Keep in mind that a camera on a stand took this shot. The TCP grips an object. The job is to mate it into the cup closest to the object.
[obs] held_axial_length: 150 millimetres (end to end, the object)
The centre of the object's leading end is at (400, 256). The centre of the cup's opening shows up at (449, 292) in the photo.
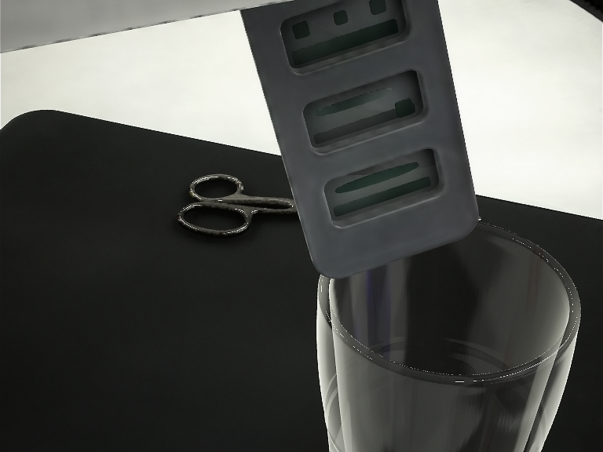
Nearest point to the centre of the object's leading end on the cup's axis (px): (452, 252)
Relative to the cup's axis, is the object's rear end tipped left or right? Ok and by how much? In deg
13.9° left
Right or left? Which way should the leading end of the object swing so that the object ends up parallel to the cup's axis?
Left
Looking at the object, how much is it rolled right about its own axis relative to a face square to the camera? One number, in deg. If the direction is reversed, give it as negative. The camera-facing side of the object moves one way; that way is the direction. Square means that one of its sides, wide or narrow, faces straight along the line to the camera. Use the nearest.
9.1
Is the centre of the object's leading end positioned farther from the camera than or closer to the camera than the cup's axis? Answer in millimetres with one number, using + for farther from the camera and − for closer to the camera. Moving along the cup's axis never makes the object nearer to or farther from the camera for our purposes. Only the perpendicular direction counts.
-4
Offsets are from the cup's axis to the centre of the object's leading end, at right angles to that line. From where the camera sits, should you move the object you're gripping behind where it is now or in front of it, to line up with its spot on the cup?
Behind
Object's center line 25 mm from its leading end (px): (382, 183)
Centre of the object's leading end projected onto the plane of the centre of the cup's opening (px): (397, 295)
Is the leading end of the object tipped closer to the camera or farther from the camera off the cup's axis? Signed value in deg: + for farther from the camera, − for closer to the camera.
-2.0
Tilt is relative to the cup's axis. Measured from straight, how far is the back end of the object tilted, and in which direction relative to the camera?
2.0°, away from the camera
